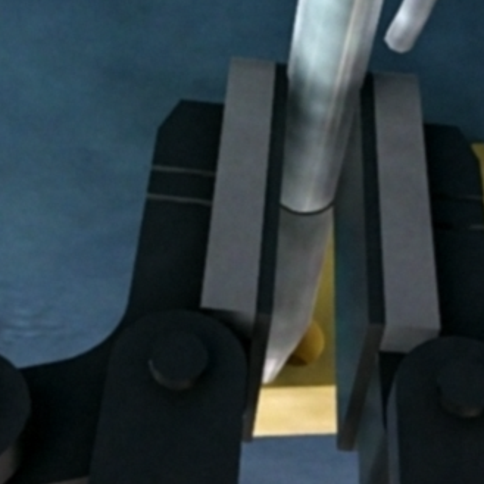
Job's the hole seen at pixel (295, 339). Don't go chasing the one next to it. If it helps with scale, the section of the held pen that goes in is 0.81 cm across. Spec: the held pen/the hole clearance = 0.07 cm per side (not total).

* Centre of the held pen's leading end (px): (265, 374)
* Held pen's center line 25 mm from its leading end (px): (280, 299)
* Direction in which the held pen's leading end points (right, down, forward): [-0.07, 0.59, 0.80]
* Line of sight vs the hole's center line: 25 degrees
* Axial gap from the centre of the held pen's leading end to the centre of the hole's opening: 0.0025 m
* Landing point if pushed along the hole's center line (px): (264, 380)
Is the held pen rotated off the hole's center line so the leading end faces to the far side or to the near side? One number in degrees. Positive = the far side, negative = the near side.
-2
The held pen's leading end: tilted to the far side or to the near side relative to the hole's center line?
Near side
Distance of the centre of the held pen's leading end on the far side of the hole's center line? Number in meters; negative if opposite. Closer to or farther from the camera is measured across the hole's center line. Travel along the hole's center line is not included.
-0.0084
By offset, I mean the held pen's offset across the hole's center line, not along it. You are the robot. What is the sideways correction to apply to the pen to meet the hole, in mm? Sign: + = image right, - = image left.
+3.3 mm
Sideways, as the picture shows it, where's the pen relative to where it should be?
Too far left
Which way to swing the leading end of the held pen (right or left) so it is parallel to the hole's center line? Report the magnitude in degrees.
0 degrees
